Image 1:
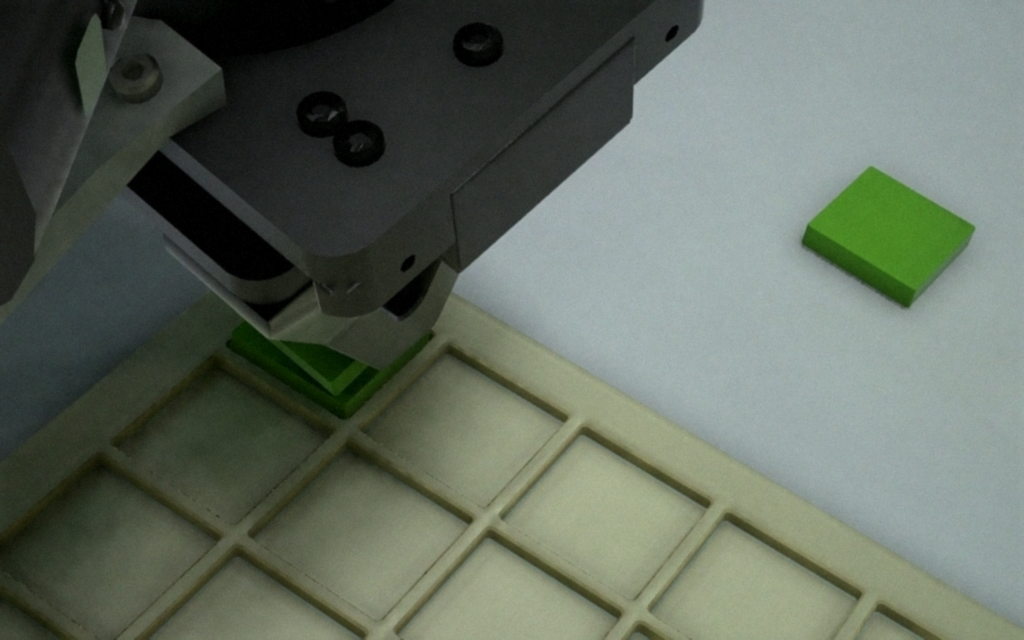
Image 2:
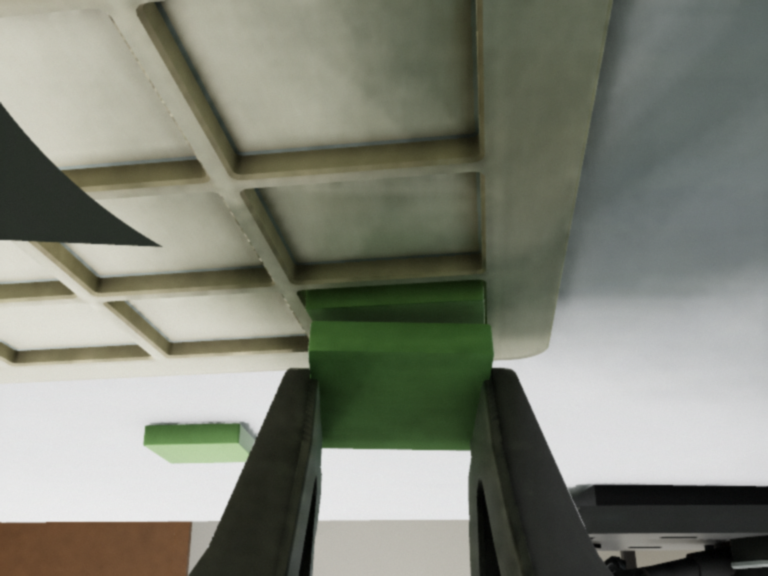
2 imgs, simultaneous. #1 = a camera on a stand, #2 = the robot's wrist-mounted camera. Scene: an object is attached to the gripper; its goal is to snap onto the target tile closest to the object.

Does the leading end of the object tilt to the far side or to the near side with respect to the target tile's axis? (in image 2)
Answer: far side
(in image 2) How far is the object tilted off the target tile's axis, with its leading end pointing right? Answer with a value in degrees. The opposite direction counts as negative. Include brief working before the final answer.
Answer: Leading end at (398, 375)
10 mm back along its center line: (398, 432)
If it were straight, that would be at (399, 441)
The difference has a component of 0.7 px left
At about 6.99 px/mm, that's 0.7 / 6.99 = 0.1 mm
Its back end leans asin(0.1 / 10) = 1° that way, so its leading end points right
So: 1
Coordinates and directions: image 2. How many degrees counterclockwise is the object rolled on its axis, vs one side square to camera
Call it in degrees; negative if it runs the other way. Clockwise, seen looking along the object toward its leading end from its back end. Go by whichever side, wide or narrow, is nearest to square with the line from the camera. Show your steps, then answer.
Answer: Across its leading end, its midline runs from (314, 373) to (482, 376)
Square to the camera, that would run from (314, 375) to (482, 375)
So it's rolled about 2° clockwise
So: -2
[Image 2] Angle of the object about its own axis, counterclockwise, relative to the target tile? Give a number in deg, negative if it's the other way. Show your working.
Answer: Across its leading end, its midline runs from (314, 373) to (482, 376)
Matched to the target tile, that would run from (315, 380) to (482, 369)
So it's rolled about 8° clockwise
So: -8
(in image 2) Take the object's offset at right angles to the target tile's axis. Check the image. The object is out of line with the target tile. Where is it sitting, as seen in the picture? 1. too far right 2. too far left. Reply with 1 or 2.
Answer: 2
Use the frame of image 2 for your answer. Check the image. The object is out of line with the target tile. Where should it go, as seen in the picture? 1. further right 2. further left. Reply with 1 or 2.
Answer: 1
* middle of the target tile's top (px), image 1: (332, 327)
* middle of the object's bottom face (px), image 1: (337, 304)
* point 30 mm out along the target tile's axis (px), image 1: (342, 202)
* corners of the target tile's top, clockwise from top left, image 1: (228, 332), (320, 254), (433, 322), (344, 405)
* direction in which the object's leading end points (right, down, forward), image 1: [0.08, 0.47, 0.88]
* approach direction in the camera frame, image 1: [-0.13, 0.68, 0.72]
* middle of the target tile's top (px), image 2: (402, 334)
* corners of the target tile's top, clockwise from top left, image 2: (303, 309), (485, 299), (487, 356), (335, 363)
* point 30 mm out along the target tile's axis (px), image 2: (406, 539)
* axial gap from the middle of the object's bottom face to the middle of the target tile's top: 6.4 mm
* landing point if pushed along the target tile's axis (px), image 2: (397, 334)
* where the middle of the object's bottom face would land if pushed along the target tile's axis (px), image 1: (335, 329)
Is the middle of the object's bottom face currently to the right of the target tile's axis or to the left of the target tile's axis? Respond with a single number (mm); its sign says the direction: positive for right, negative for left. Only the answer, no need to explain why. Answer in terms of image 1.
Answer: 0.5
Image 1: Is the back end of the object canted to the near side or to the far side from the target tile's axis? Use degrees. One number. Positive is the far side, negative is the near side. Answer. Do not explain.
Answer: -15
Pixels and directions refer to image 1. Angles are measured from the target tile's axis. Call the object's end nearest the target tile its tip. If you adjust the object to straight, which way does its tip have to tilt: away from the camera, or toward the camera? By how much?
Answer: Toward the camera, 15 degrees
